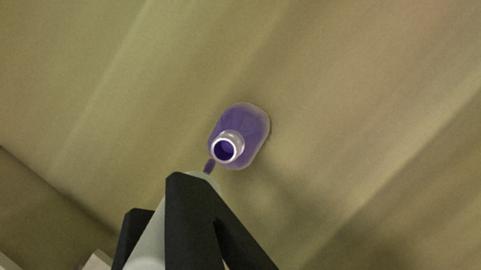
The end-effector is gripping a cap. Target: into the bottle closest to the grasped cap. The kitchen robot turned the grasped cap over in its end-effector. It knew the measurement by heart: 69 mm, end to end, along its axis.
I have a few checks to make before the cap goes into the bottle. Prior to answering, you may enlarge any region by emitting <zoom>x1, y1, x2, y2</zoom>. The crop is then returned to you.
<zoom>190, 110, 290, 210</zoom>
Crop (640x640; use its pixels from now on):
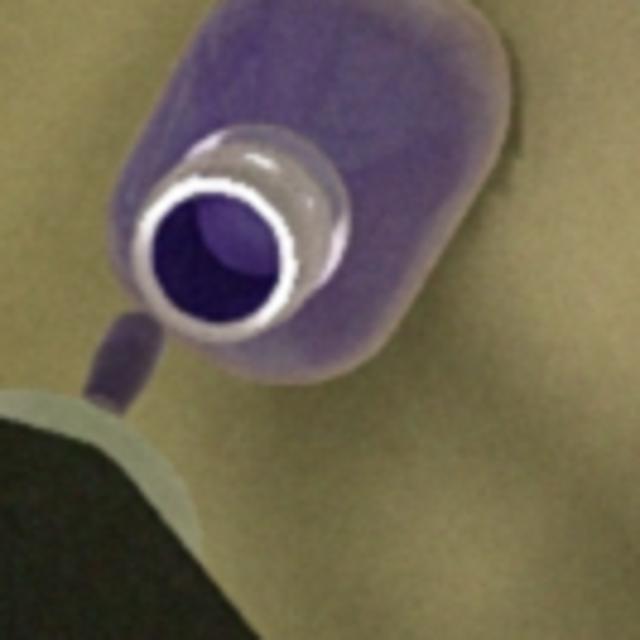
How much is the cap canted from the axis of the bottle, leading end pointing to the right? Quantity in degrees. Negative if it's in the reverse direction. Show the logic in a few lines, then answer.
Leading end at (139, 332)
10 mm back along its center line: (106, 398)
If it were straight, that would be at (91, 380)
The difference has a component of 14.9 px to the right
At about 16.67 px/mm, that's 14.9 / 16.67 = 0.9 mm
Its tail end leans asin(0.9 / 10) = 5° that way, so its leading end points to the left
Final answer: -5
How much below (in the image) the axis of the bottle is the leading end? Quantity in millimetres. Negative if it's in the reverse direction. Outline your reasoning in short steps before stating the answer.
Leading end at (139, 332), bottle at (215, 258)
Gap along the axis ≈ 13.8 mm
Pushed straight in, it lands at (196, 275)
Its miss has a component of 17.4 px toward the bottom of the picture
Scale that way ≈ 14.3 px/mm
Offset = 17.4 / 14.3 = 1.2 mm
Final answer: 1.2
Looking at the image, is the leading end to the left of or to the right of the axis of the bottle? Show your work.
Leading end at (139, 332), bottle at (215, 258)
Gap along the axis ≈ 13.8 mm
Pushed straight in, it lands at (196, 275)
Its miss has a component of 18.8 px to the left
Scale that way ≈ 14.34 px/mm
Offset = 18.8 / 14.34 = 1.3 mm
Final answer: Left
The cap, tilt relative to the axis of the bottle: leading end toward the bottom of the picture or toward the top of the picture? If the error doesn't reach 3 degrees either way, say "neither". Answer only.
Up
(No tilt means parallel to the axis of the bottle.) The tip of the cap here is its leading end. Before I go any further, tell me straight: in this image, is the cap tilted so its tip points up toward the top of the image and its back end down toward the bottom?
Yes
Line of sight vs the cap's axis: 25 degrees
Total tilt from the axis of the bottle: 8 degrees
